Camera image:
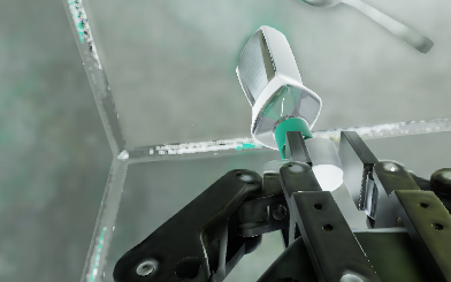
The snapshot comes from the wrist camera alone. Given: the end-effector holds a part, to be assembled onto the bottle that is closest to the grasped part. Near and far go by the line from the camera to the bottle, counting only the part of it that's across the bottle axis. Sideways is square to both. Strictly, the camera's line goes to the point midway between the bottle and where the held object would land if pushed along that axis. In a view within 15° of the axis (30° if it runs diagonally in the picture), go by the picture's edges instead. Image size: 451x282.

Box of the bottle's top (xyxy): [280, 134, 316, 163]

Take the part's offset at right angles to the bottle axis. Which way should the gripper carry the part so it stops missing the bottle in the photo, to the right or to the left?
It should carry it to the left.

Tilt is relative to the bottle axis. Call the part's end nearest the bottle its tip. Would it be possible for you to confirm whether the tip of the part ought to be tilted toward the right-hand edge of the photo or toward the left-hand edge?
It ought to be tilted toward the left-hand edge.

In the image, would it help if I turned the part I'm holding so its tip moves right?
No
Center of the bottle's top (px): (298, 149)
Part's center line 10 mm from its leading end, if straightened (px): (319, 166)
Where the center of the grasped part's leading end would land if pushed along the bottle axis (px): (310, 145)
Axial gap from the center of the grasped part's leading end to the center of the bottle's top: 6.3 mm
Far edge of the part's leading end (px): (319, 166)

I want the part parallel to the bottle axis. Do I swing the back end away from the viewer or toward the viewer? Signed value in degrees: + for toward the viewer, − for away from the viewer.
3
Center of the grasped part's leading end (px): (314, 153)
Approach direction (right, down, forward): [-0.15, -0.60, 0.79]
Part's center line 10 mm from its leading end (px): (317, 167)
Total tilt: 8 degrees
